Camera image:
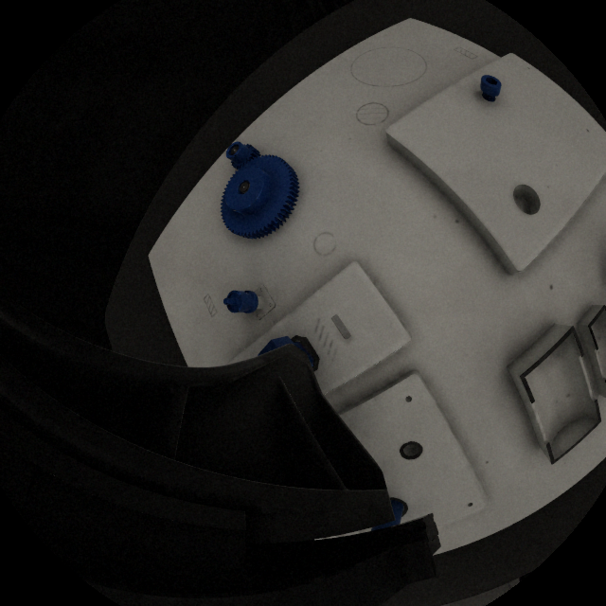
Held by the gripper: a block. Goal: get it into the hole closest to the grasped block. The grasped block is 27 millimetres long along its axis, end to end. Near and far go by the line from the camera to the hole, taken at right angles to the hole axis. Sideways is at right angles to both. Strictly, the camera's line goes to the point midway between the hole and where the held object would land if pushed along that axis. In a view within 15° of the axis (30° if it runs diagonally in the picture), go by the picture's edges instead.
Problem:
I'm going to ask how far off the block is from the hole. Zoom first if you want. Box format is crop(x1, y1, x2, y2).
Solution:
crop(250, 280, 350, 380)
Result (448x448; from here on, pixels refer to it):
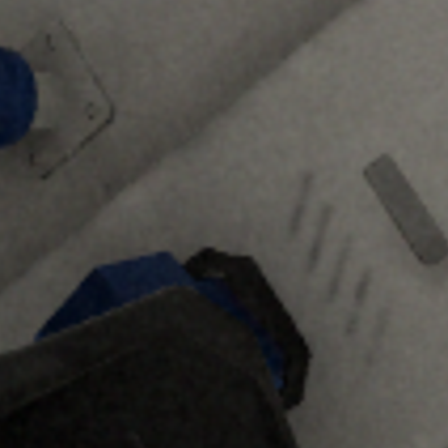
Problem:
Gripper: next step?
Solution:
It's lined up and straight, so slide it straight in.
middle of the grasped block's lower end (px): [231, 333]
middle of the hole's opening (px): [238, 335]
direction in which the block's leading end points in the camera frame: [0.42, 0.01, 0.91]
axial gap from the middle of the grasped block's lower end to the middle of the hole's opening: 1 mm
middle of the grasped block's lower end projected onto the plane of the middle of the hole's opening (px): [236, 331]
